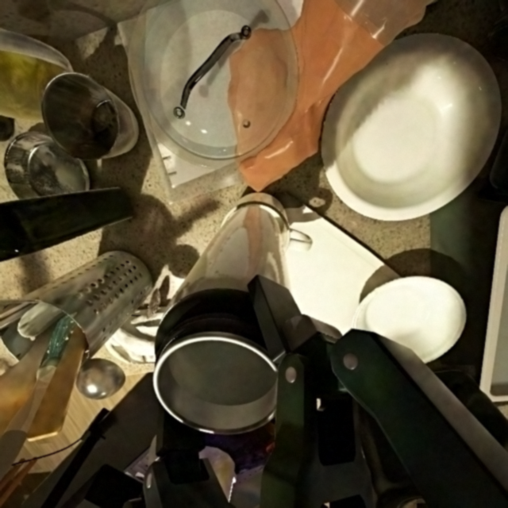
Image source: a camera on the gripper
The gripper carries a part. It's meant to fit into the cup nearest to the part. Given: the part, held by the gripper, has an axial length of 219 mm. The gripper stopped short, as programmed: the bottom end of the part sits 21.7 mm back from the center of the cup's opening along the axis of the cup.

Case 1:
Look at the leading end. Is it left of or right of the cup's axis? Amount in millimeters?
left, 4.1 mm
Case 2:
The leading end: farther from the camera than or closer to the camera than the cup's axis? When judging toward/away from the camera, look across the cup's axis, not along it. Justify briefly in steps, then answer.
Leading end at [251, 234], cup at [254, 236]
Gap along the axis ≈ 21.7 mm
Pushed straight in, it lands at [253, 230]
Its miss has a component of 6.1 px closer to the camera
Scale that way ≈ 0.74 px/mm
Offset = 6.1 / 0.74 = 8.2 mm
Final answer: closer
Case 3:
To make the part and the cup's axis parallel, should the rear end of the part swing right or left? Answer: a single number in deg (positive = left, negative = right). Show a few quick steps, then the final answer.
Leading end at [251, 234]
50 mm back along its center line: [248, 248]
If it were straight, that would be at [248, 247]
The difference has a component of 0.9 px right
At about 0.97 px/mm, that's 0.9 / 0.97 = 0.9 mm
Its rear end leans asin(0.9 / 50) = 1° that way, so its leading end points left
Final answer: 1
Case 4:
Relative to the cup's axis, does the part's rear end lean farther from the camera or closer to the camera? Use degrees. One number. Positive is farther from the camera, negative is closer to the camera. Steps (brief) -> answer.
Leading end at [251, 234]
50 mm back along its center line: [248, 248]
If it were straight, that would be at [248, 247]
The difference has a component of 0.7 px farther from the camera
At about 0.91 px/mm, that's 0.7 / 0.91 = 0.8 mm
Its rear end leans asin(0.8 / 50) = 1° that way, so its leading end points closer to the camera
Final answer: 1
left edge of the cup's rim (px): [223, 228]
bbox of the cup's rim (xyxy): [223, 204, 286, 266]
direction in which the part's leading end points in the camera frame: [0.05, -0.36, 0.93]
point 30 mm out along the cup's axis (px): [253, 243]
